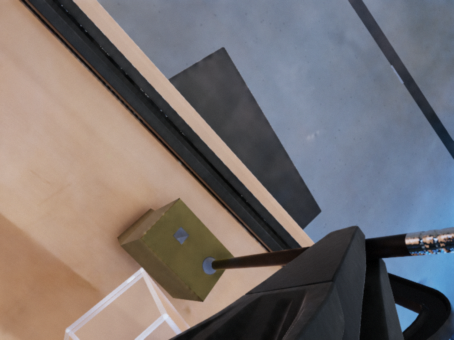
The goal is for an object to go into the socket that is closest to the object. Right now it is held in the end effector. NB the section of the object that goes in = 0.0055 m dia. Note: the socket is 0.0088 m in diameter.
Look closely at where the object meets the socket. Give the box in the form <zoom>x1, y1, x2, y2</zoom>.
<zoom>160, 220, 260, 320</zoom>
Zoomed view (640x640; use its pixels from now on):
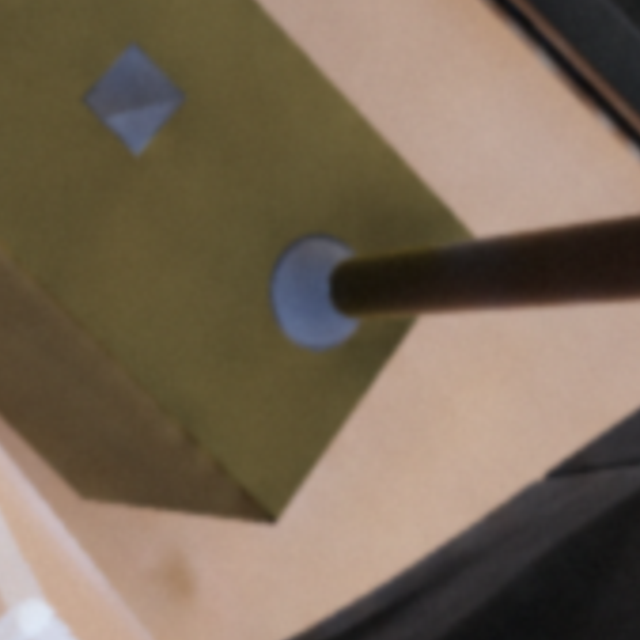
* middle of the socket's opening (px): (319, 291)
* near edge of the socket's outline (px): (273, 294)
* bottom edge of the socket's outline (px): (321, 345)
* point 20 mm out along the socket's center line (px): (442, 283)
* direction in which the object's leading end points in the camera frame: [-0.53, 0.30, 0.79]
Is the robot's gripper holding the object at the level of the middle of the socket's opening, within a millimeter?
no
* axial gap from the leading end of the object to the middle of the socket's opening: 8 mm
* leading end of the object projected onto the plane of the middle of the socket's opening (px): (301, 291)
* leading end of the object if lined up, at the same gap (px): (364, 288)
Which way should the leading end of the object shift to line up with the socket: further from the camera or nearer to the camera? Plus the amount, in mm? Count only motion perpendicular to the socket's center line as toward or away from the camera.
further, 2 mm
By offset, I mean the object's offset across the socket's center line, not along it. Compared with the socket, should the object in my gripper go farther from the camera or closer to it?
It should go farther from the camera.
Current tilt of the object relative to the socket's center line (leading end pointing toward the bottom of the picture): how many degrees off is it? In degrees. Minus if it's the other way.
+1
